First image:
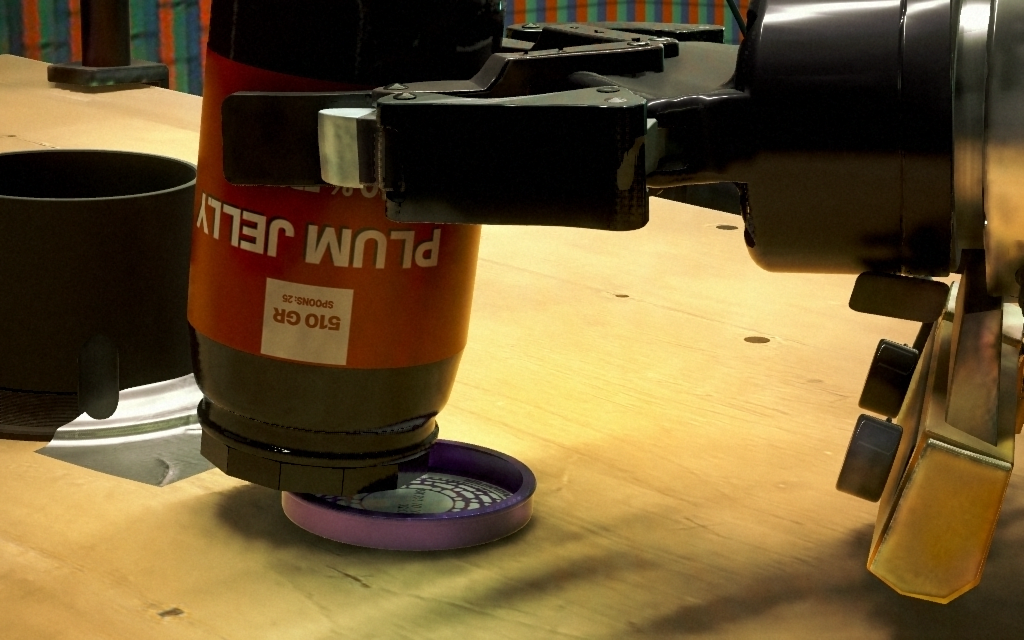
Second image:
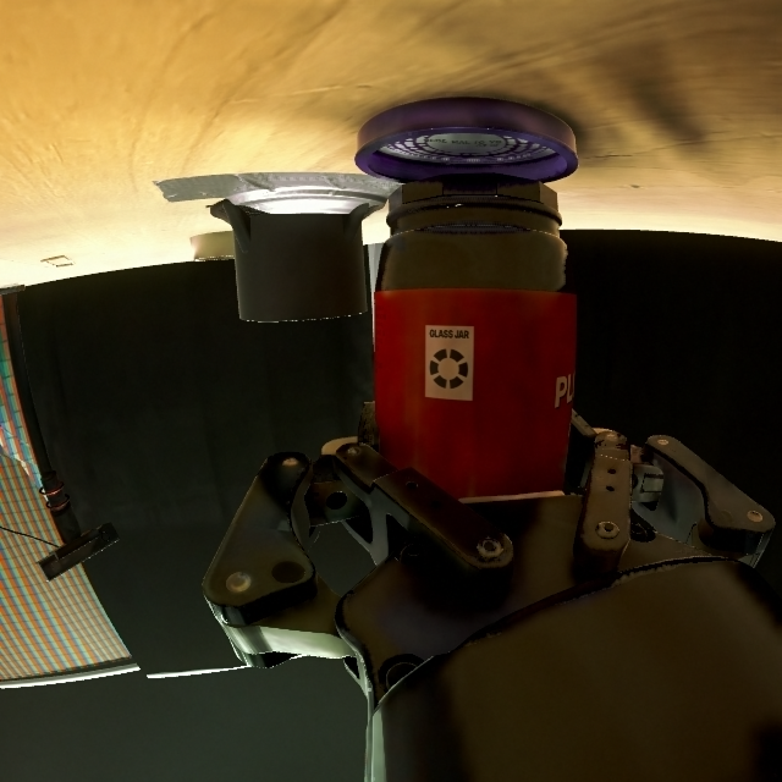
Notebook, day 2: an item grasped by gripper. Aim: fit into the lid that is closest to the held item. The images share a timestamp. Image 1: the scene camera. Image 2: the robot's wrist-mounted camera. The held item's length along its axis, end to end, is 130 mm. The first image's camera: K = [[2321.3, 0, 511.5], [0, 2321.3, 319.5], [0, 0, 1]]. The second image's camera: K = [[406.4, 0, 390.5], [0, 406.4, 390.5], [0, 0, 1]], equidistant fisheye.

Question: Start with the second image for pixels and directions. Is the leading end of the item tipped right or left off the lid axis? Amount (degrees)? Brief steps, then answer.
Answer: Leading end at (473, 196)
50 mm back along its center line: (474, 333)
If it were straight, that would be at (472, 332)
The difference has a component of 2.3 px right
At about 2.76 px/mm, that's 2.3 / 2.76 = 0.8 mm
Its back end leans asin(0.8 / 50) = 1° that way, so its leading end points left
=> Left, 1 deg
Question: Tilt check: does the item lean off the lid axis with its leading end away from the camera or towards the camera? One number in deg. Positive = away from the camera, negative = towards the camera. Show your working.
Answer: If it were straight, the item would be seen about 79° from end-on
It's seen about 75° from end-on
Its back end leans 79 - 75 = 4° towards the camera, so its leading end points away from the camera
=> +4
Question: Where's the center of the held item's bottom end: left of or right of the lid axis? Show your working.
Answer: Leading end at (473, 196), lid at (466, 164)
Gap along the axis ≈ 5.6 mm
Pushed straight in, it lands at (472, 181)
Its miss has a component of 5.7 px right
Scale that way ≈ 3.04 px/mm
Offset = 5.7 / 3.04 = 1.9 mm
=> Right
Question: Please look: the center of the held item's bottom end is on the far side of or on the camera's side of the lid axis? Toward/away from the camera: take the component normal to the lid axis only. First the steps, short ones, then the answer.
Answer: The second image: leading end at (473, 196), lid at (466, 164)
The first image: leading end at (315, 455), lid at (408, 476)
Let g be the gap along the axis, d the offset away from the second image's camera, and s the offset to the right in the second image
s ≈ 1.9 mm
In the second image it looks 11.6 mm out along the axis: 0.97 g + 0.26 d = 11.6
In the first image it looks -24.1 mm across the axis (right is positive): -1.0 d - 0.05 s = -24.1
Solving: g = 5.5 mm, d = 24.0 mm
=> Far side
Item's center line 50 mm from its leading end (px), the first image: (333, 269)
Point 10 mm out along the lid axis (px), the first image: (409, 439)
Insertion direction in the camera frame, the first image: [-0.03, 0.97, 0.26]
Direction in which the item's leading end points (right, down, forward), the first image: [-0.12, 0.96, 0.27]
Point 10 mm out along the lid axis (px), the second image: (467, 195)
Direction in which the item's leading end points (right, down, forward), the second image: [-0.01, -0.98, -0.21]
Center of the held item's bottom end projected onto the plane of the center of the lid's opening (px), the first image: (315, 475)
